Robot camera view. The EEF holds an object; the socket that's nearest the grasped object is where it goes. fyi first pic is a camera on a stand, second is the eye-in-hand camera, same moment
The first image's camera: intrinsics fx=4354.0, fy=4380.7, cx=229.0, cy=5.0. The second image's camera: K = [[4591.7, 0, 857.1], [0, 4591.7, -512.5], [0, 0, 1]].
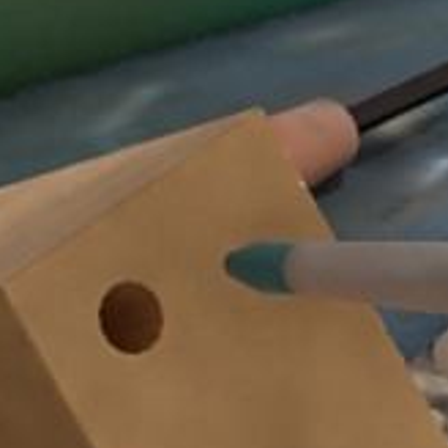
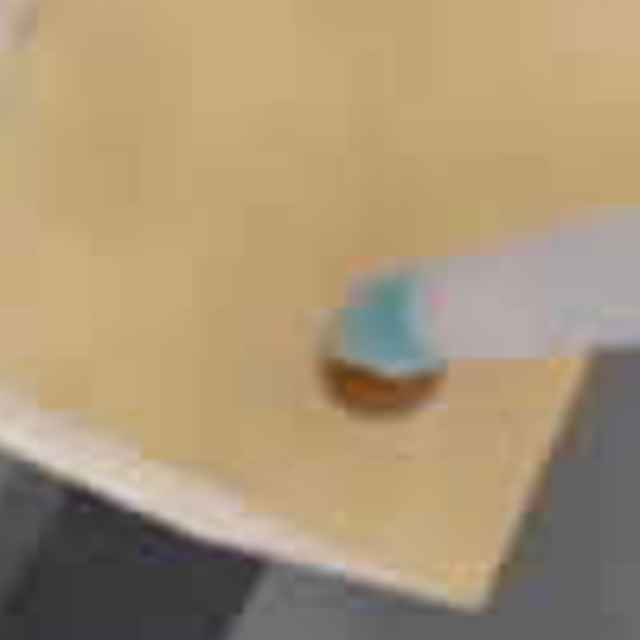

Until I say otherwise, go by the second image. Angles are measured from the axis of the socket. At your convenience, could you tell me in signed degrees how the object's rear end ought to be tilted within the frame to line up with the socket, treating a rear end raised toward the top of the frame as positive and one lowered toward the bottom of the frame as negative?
-5°
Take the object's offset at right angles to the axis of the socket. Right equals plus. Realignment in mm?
4.6 mm
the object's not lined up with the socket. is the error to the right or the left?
to the left
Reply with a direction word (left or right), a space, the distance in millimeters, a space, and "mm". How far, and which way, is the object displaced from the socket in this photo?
left 4.6 mm
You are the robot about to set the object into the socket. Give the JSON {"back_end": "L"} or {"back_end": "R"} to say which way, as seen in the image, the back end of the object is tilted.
{"back_end": "R"}
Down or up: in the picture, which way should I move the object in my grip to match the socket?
down
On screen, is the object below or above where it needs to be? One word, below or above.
above
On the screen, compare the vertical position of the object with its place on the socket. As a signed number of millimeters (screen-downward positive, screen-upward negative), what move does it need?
+1.2 mm
